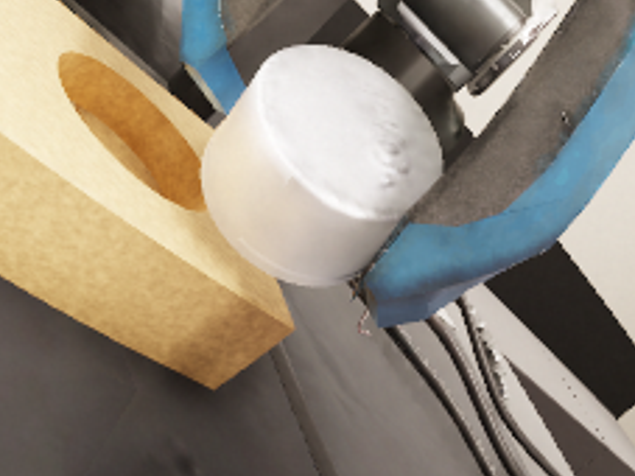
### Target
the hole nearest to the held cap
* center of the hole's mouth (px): [139, 128]
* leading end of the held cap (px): [296, 194]
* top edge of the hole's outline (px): [69, 51]
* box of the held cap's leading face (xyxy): [200, 113, 381, 287]
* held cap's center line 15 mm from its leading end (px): [333, 151]
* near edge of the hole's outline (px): [101, 144]
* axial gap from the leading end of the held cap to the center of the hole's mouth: 14 mm
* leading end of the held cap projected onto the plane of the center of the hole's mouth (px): [244, 239]

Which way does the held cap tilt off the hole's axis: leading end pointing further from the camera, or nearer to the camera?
further

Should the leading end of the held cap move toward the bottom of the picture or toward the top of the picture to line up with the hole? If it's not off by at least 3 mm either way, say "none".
up

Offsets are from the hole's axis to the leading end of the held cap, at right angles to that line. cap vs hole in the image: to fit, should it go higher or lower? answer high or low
high

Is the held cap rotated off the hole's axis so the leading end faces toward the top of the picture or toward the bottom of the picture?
down

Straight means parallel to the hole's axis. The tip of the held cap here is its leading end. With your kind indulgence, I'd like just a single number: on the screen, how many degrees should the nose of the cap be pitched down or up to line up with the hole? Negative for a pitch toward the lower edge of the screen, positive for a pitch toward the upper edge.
+9°
